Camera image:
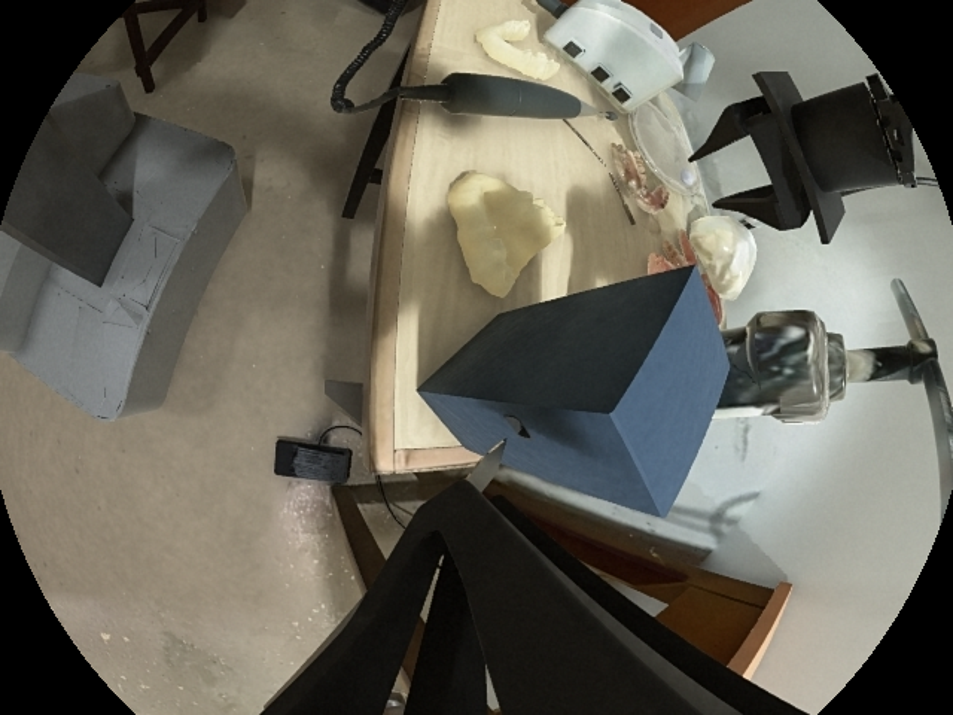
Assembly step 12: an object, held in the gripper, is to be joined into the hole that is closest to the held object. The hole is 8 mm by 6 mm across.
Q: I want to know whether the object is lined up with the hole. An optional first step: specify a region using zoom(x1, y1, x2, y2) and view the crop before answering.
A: zoom(440, 380, 590, 530)
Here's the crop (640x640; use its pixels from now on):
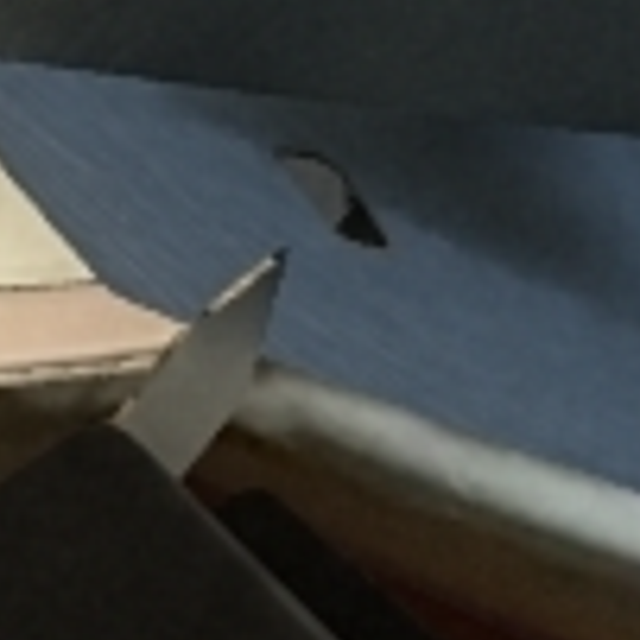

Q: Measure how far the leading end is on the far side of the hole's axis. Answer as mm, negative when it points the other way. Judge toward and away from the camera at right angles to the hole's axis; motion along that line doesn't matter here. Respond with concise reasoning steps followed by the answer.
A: Leading end at x=286, y=250, hole at x=335, y=202
Gap along the axis ≈ 6.4 mm
Pushed straight in, it lands at x=353, y=173
Its miss has a component of 33.1 px closer to the camera
Scale that way ≈ 5.71 px/mm
Offset = 33.1 / 5.71 = 5.8 mm
So: -5.8

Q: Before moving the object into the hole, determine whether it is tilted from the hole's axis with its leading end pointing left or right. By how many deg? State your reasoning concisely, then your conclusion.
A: Leading end at x=286, y=250
10 mm back along its center line: x=189, y=386
If it were straight, that would be at x=173, y=375
The difference has a component of 18.9 px right
At about 17.64 px/mm, that's 18.9 / 17.64 = 1.1 mm
Its back end leans asin(1.1 / 10) = 6° that way, so its leading end points left
So: 6 deg left

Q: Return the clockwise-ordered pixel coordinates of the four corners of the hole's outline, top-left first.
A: x=275, y=153, x=330, y=163, x=396, y=252, x=340, y=238

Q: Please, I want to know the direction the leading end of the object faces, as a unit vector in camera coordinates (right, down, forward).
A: [0.57, -0.68, 0.45]

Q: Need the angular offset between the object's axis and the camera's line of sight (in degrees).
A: 71
